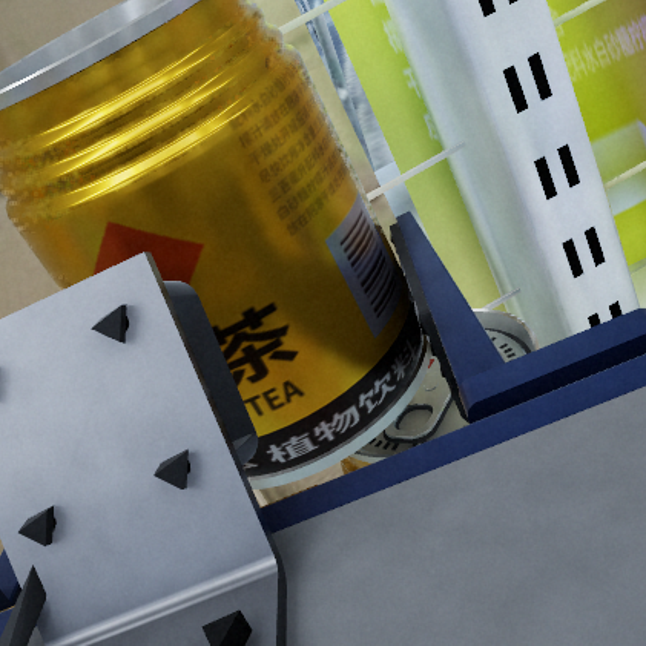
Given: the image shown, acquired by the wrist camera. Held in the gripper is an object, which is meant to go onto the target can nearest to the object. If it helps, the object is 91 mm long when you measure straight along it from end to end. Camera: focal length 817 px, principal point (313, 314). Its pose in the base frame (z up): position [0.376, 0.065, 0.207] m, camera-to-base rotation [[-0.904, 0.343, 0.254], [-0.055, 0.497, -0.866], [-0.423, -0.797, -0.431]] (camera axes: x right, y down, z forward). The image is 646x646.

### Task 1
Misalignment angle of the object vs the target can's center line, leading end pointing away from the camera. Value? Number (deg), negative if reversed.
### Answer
2

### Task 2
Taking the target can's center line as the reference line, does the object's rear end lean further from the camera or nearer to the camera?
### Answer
Nearer

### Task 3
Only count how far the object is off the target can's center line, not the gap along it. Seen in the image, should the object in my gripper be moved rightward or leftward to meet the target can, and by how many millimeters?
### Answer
Rightward, 28.2 mm

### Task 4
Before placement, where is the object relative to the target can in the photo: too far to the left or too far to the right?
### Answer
It's too far to the left.

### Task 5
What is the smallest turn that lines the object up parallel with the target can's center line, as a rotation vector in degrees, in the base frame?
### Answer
[2, 0, 0]

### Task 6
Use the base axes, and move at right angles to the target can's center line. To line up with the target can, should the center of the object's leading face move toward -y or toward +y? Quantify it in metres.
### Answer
-y, 0.0165 m

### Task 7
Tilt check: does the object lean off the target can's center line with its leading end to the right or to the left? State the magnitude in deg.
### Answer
Right, 1°

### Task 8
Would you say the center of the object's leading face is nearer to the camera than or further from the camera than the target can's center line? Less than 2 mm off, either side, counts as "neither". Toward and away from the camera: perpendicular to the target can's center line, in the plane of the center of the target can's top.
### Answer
Nearer

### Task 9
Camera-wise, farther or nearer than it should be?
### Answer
Nearer

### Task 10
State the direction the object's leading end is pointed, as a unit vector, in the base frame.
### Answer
[0.00, -0.03, -1.00]

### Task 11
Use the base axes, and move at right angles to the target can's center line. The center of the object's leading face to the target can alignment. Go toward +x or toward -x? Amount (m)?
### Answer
-x, 0.0248 m
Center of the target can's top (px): (426, 375)
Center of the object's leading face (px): (303, 386)
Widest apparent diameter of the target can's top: 231 px
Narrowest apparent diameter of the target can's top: 126 px
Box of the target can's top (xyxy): [323, 307, 538, 456]
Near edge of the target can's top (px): (466, 436)
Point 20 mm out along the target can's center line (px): (396, 314)
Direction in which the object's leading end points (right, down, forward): [0.43, 0.78, 0.46]
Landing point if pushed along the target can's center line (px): (336, 445)
